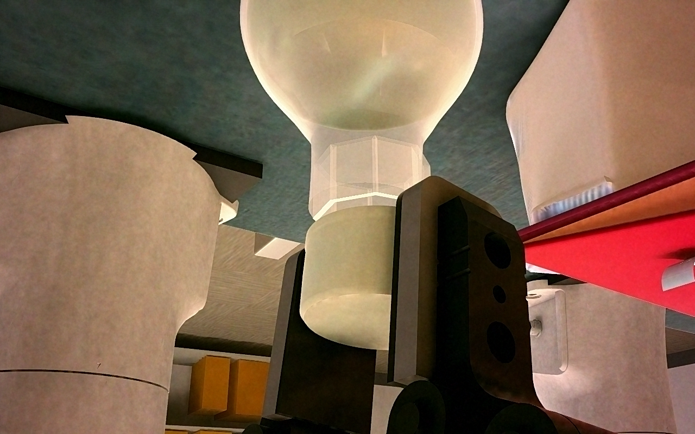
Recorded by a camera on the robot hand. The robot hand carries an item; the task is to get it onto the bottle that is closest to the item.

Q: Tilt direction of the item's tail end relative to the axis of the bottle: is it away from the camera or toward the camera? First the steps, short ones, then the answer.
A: Leading end at [383, 246]
10 mm back along its center line: [380, 290]
If it were straight, that would be at [384, 293]
The difference has a component of 1.8 px toward the camera
At about 1.55 px/mm, that's 1.8 / 1.55 = 1.2 mm
Its tail end leans asin(1.2 / 10) = 7° that way, so its leading end points away from the camera
So: toward
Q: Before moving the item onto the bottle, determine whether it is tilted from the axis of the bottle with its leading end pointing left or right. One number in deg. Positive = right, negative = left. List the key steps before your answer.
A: Leading end at [383, 246]
10 mm back along its center line: [380, 290]
If it were straight, that would be at [384, 293]
The difference has a component of 3.7 px left
At about 5.09 px/mm, that's 3.7 / 5.09 = 0.7 mm
Its tail end leans asin(0.7 / 10) = 4° that way, so its leading end points right
So: 4
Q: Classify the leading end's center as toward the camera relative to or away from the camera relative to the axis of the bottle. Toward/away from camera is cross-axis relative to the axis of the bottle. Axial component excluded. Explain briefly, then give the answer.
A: Leading end at [383, 246], bottle at [373, 218]
Gap along the axis ≈ 9.2 mm
Pushed straight on, it lands at [382, 205]
Its miss has a component of 13.2 px toward the camera
Scale that way ≈ 1.93 px/mm
Offset = 13.2 / 1.93 = 6.8 mm
So: toward
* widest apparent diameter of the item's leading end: 156 px
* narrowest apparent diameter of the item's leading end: 73 px
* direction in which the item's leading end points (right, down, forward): [0.08, -0.86, 0.50]
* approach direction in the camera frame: [0.00, -0.91, 0.41]
